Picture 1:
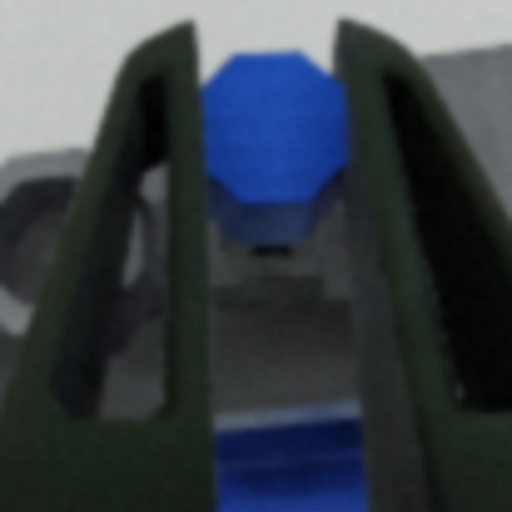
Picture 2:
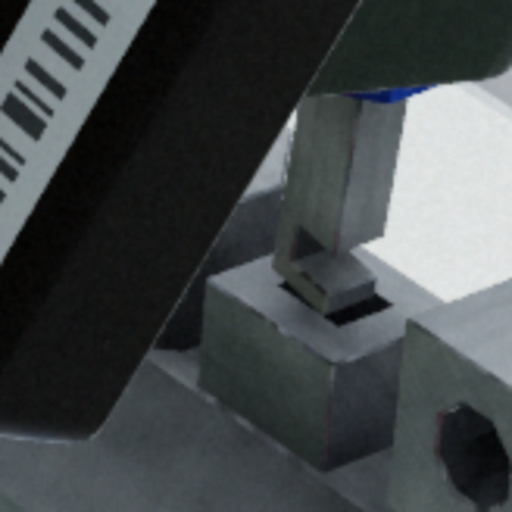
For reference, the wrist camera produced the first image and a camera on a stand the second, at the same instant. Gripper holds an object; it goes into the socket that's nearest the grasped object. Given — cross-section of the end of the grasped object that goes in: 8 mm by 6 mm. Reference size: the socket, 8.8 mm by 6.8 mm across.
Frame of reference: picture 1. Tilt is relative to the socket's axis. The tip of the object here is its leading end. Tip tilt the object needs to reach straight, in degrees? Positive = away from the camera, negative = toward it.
-4.0°
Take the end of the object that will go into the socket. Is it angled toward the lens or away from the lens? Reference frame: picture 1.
Away from the lens
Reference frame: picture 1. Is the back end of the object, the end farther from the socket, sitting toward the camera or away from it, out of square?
Toward the camera
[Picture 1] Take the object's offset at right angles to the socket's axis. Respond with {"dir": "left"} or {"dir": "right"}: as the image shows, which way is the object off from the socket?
{"dir": "right"}
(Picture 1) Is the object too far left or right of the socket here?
right
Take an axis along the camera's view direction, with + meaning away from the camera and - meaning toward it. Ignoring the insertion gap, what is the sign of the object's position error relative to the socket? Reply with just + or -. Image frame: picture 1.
-
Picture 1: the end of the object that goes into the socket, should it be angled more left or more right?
right
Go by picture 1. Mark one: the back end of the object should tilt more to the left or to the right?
left
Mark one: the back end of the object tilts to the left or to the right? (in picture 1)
right
